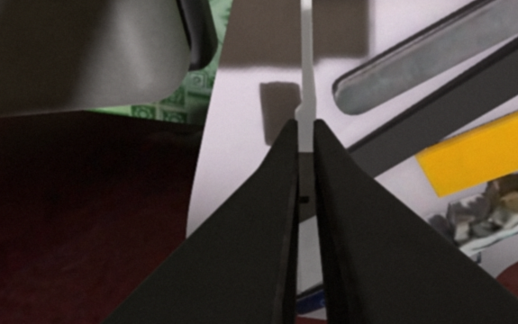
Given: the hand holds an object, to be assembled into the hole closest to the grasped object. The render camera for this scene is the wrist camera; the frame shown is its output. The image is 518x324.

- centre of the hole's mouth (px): (298, 199)
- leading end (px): (305, 149)
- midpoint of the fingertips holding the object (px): (305, 134)
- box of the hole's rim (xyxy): [288, 195, 309, 203]
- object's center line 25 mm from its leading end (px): (304, 104)
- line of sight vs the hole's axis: 42°
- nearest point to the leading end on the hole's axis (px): (295, 150)
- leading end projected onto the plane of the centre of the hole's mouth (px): (308, 198)

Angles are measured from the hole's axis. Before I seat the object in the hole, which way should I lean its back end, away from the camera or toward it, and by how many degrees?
Away from the camera, by 19 degrees.

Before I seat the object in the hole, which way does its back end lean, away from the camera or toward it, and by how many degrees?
Toward the camera, by 19 degrees.

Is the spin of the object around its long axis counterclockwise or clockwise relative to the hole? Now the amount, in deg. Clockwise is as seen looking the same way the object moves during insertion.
0°

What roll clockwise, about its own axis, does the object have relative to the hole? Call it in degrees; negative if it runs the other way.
0
